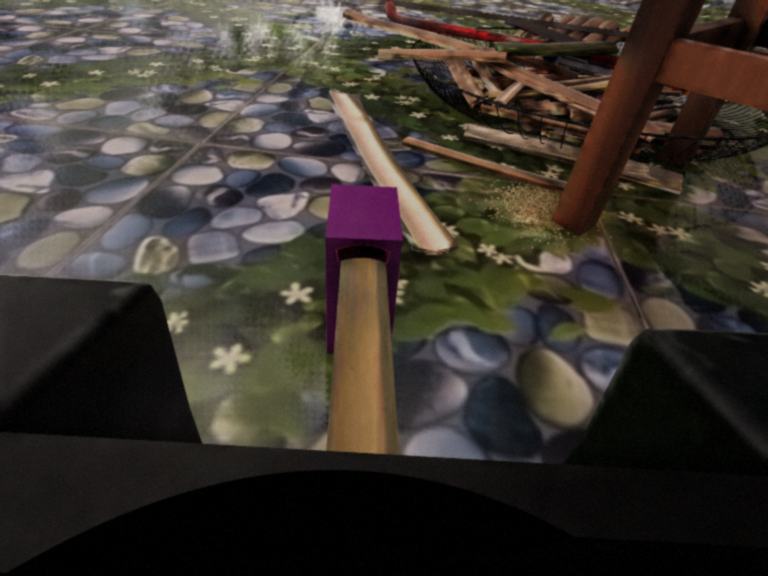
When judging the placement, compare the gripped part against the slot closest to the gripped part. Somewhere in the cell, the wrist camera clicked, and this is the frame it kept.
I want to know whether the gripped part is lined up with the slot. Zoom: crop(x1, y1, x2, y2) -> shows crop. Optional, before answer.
crop(250, 230, 440, 420)
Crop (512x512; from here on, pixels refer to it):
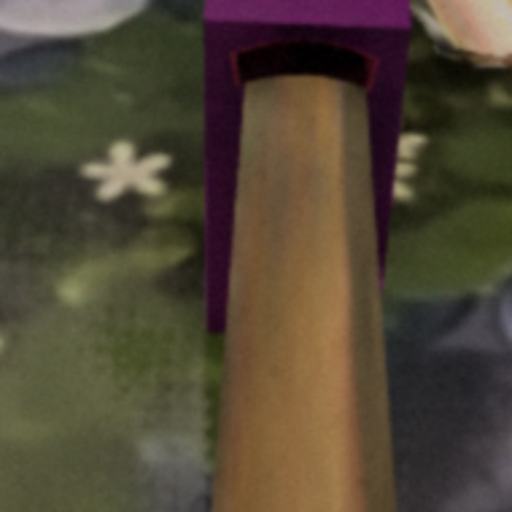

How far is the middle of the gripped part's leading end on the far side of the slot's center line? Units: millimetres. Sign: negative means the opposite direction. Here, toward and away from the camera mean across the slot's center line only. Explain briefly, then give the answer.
Leading end at [305, 90], slot at [304, 64]
Gap along the axis ≈ 4.6 mm
Pushed straight in, it lands at [305, 76]
Its miss has a component of 12.3 px further from the camera
Scale that way ≈ 4.43 px/mm
Offset = 12.3 / 4.43 = 2.8 mm
=> 2.8

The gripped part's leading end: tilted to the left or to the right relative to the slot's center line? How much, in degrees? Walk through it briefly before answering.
Leading end at [305, 90]
50 mm back along its center line: [304, 261]
If it were straight, that would be at [304, 283]
The difference has a component of 0.3 px to the right
At about 6.59 px/mm, that's 0.3 / 6.59 = 0.0 mm
Its rear end leans asin(0.0 / 50) = 0° that way
=> 0°

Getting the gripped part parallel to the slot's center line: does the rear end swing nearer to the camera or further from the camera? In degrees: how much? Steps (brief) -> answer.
Leading end at [305, 90]
50 mm back along its center line: [304, 261]
If it were straight, that would be at [304, 283]
The difference has a component of 20.8 px nearer to the camera
At about 4.76 px/mm, that's 20.8 / 4.76 = 4.4 mm
Its rear end leans asin(4.4 / 50) = 5° that way, so its leading end points further from the camera
=> 5° further
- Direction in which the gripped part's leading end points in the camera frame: [-0.03, -0.56, 0.83]
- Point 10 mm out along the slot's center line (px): [304, 96]
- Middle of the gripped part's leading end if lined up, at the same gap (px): [304, 78]
